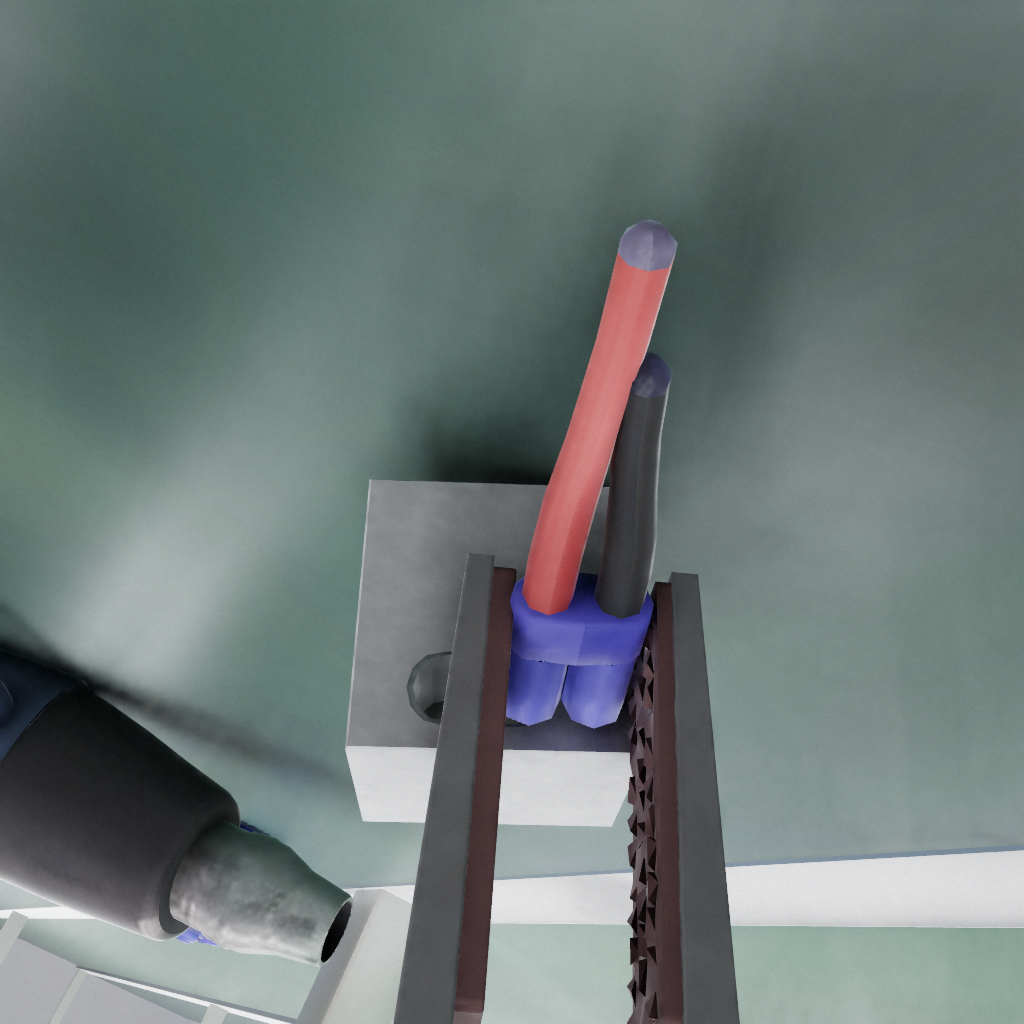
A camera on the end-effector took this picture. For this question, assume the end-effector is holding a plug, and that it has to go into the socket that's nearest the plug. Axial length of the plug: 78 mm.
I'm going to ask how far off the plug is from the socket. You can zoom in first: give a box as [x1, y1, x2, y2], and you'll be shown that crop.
[250, 350, 790, 890]
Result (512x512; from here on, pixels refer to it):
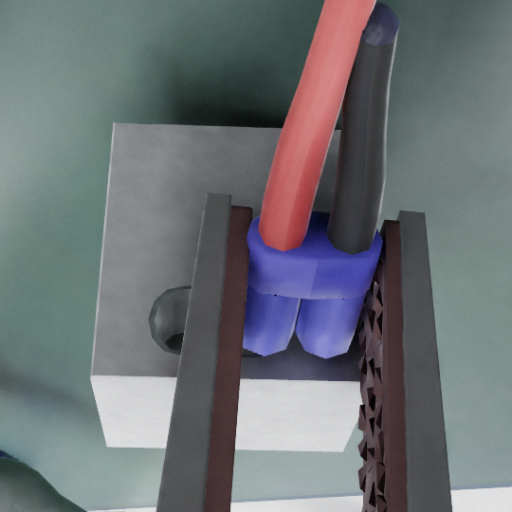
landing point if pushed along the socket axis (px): [292, 338]

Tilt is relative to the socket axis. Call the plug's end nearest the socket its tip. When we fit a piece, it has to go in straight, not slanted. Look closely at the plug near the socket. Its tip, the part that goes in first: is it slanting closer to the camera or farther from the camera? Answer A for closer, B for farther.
A

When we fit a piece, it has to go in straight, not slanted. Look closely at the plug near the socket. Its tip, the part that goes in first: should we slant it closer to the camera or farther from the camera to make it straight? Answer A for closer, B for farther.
B
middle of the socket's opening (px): [219, 321]

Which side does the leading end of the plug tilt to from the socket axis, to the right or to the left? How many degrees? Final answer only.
1 degree left

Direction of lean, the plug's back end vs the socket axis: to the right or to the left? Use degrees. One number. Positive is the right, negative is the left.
1
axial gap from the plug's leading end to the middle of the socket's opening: 1.6 mm

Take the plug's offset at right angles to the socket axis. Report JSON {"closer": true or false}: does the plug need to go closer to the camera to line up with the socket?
{"closer": false}

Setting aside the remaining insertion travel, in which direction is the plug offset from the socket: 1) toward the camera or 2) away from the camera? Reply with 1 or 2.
1
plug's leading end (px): [293, 334]
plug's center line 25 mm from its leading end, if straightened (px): [310, 263]
